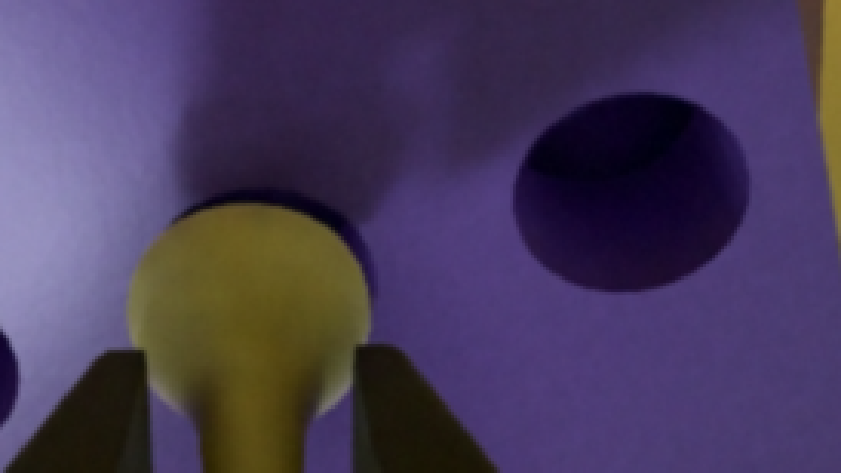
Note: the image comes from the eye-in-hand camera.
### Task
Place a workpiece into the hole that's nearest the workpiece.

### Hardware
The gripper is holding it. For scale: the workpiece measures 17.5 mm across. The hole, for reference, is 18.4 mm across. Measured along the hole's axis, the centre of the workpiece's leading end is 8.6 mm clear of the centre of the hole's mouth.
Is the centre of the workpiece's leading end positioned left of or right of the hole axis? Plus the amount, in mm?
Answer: left, 0.9 mm
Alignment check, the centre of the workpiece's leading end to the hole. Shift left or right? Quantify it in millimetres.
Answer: right, 0.9 mm
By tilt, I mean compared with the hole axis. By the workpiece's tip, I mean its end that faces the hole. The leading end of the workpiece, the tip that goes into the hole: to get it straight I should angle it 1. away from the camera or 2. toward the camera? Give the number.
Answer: 1
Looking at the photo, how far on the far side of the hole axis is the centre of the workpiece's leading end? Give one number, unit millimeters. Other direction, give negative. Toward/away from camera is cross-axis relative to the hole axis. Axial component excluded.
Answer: -5.6
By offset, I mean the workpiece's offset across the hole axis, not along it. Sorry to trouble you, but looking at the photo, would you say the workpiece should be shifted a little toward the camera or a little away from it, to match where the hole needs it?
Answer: away
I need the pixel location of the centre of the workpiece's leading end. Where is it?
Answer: (248, 296)
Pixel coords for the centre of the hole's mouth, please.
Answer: (260, 286)
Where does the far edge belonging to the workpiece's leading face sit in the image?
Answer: (249, 386)
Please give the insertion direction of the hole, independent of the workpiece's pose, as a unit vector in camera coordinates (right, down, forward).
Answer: [-0.03, -0.42, 0.91]
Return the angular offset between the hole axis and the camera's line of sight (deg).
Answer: 37°
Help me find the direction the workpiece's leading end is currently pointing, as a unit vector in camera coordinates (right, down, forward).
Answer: [-0.03, -0.47, 0.88]
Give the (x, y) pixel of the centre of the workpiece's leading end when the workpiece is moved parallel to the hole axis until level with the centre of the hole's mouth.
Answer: (248, 227)
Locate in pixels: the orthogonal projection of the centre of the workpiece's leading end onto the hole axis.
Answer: (261, 358)
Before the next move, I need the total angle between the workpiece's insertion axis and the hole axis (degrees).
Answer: 3°
